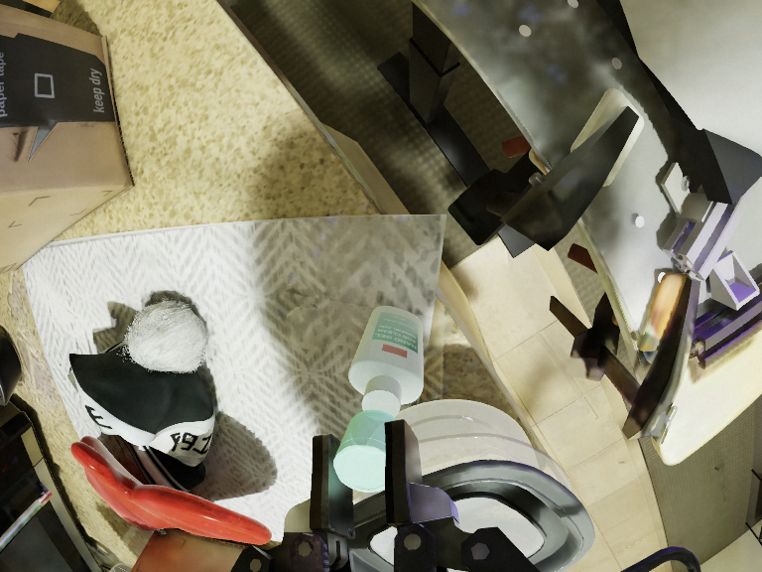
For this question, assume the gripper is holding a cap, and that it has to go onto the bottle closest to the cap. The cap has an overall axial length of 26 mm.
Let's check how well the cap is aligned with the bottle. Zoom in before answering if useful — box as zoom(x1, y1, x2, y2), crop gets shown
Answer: zoom(310, 360, 450, 500)
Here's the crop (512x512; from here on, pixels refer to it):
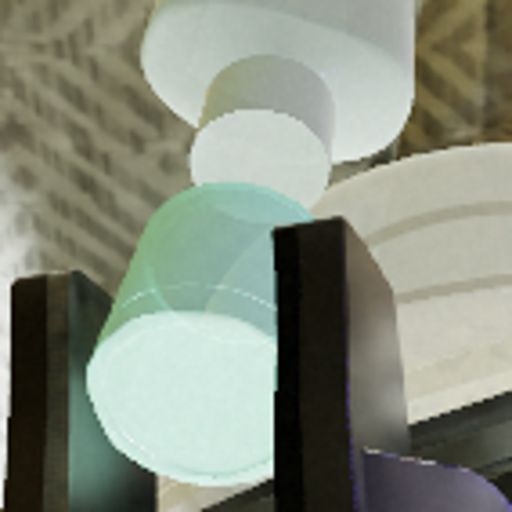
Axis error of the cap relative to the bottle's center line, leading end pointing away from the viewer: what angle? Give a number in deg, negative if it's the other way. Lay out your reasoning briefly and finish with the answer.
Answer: If it were straight, the cap would be seen about 40° from end-on
It's seen about 34° from end-on
Its rear end leans 40 - 34 = 6° toward the viewer, so its leading end points away from the viewer
=> 6
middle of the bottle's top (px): [259, 167]
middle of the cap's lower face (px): [237, 265]
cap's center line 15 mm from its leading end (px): [216, 342]
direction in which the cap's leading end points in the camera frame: [0.13, -0.18, 0.98]
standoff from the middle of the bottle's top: 19.4 mm
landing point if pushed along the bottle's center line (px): [255, 166]
